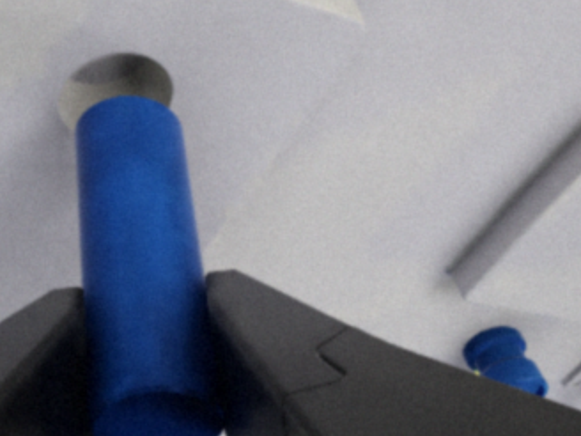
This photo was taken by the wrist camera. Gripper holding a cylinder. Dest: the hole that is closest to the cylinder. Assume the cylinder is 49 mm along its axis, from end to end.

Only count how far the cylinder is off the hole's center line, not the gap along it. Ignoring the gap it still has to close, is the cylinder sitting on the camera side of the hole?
Yes

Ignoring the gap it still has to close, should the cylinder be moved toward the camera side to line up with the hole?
No

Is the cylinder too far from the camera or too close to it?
Too close to the camera, by 1.8 mm.

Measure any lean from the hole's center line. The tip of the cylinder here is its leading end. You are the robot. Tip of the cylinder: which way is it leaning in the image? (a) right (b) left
a

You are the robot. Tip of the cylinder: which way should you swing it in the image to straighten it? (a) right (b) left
b
